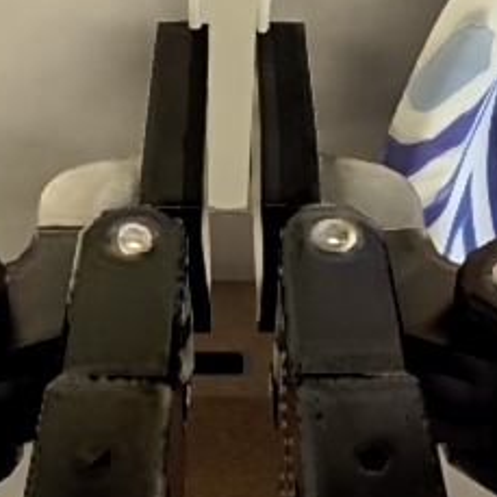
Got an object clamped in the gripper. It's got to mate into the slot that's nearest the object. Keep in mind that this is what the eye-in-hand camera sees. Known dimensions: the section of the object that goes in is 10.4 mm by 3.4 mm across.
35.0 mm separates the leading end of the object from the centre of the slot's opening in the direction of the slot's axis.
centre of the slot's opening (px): (207, 363)
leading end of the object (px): (225, 212)
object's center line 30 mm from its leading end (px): (228, 59)
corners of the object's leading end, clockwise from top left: (193, 202), (258, 207), (256, 221), (191, 217)
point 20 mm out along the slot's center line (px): (212, 271)
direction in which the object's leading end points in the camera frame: [-0.04, 0.79, 0.61]
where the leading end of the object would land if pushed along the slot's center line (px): (216, 380)
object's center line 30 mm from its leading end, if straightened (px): (233, 42)
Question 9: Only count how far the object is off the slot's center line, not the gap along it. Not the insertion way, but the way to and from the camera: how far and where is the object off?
3.8 mm too close to the camera
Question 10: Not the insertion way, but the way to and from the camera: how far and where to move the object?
3.8 mm farther from the camera
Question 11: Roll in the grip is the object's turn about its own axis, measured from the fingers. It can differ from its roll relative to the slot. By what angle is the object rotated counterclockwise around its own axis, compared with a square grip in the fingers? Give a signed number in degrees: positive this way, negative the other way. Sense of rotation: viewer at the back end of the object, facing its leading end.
-6
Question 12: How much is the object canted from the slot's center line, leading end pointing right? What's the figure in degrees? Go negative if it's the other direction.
1
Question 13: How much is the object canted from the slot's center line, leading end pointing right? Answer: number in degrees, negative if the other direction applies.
1
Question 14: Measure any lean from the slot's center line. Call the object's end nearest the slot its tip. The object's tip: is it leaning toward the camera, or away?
away
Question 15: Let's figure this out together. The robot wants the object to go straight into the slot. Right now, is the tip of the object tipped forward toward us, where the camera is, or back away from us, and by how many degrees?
Back away from us, 8 degrees.
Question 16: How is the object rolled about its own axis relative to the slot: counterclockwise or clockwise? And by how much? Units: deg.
clockwise, 6°
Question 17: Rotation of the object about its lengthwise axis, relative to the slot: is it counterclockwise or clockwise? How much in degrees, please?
clockwise, 6°
